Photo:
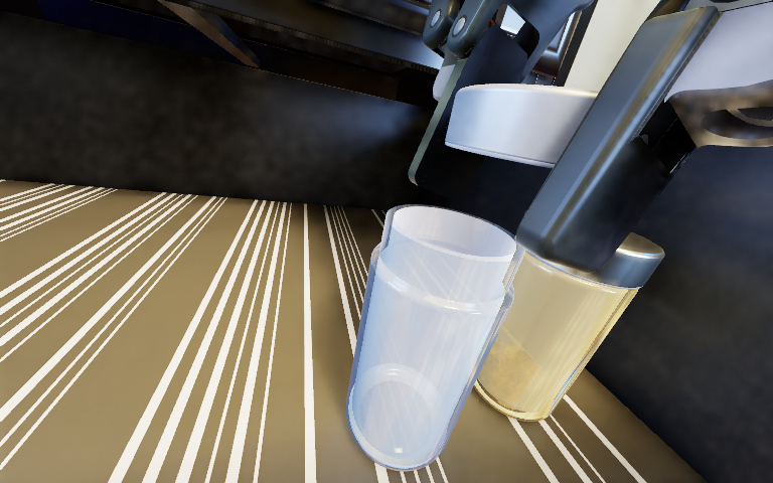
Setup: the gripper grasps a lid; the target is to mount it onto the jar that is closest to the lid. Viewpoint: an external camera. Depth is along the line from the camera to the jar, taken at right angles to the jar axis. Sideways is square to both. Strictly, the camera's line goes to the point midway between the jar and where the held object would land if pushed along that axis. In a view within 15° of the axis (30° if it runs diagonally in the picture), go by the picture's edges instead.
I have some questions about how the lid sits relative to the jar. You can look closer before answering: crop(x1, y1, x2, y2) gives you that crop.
crop(290, 0, 710, 420)
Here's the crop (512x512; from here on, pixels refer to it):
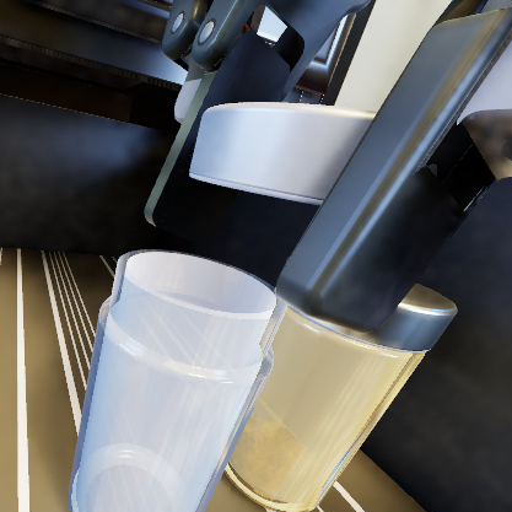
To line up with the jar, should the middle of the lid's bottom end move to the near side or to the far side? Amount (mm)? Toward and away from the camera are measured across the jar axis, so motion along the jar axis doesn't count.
7 mm to the near side
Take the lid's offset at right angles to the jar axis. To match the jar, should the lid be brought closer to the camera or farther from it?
Closer
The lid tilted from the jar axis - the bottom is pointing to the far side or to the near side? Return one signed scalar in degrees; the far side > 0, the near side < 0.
1
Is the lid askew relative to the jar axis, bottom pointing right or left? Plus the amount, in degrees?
1 degree right
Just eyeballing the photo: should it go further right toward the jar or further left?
It should go further left.
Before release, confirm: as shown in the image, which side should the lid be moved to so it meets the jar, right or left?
Left
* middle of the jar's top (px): (186, 318)
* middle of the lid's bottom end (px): (291, 193)
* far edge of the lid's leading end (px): (285, 189)
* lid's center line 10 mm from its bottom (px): (310, 142)
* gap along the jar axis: 33 mm
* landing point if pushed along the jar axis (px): (240, 324)
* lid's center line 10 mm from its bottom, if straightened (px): (311, 142)
